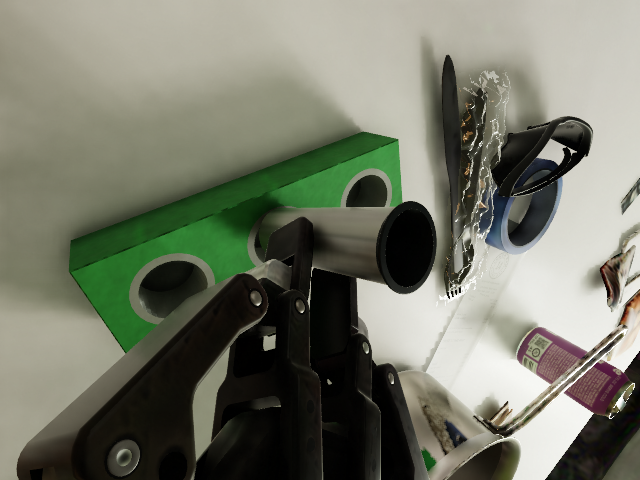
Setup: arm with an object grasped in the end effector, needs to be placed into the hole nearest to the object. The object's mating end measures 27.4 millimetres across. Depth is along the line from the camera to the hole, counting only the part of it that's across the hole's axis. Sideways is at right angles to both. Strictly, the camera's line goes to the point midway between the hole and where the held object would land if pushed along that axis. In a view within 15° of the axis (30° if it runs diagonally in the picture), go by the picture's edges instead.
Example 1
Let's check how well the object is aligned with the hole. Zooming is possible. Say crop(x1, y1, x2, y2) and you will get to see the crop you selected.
crop(180, 160, 450, 430)
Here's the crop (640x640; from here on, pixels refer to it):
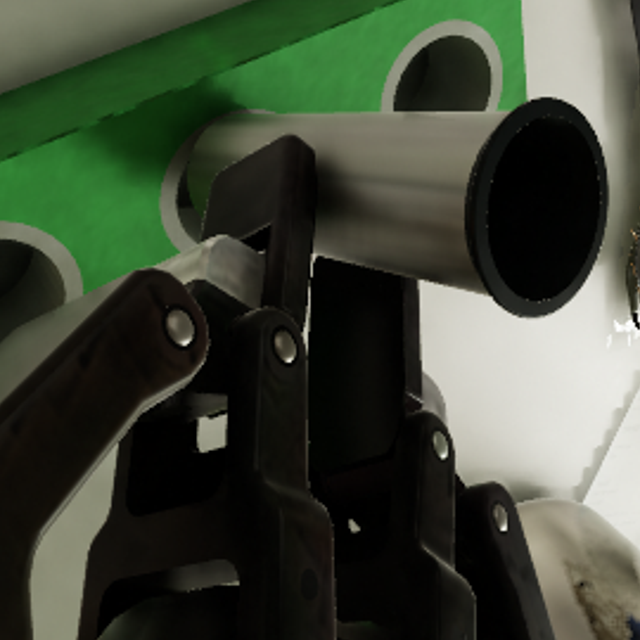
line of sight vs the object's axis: 34°
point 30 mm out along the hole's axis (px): [305, 245]
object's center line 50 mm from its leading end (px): [396, 192]
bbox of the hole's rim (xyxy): [176, 125, 301, 252]
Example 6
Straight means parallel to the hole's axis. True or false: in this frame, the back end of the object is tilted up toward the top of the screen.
True
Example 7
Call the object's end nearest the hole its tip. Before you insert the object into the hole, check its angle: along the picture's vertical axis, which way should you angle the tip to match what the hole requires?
Up
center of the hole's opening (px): [241, 190]
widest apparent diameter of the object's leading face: 120 px
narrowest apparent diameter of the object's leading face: 100 px
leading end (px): [238, 174]
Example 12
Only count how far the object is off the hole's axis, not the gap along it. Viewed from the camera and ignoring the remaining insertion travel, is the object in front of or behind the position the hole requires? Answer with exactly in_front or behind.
in_front
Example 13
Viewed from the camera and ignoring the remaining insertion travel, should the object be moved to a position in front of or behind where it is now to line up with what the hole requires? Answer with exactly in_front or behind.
behind
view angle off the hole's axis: 35°
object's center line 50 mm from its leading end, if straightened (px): [361, 275]
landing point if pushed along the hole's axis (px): [229, 166]
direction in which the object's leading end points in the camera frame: [-0.64, -0.08, 0.76]
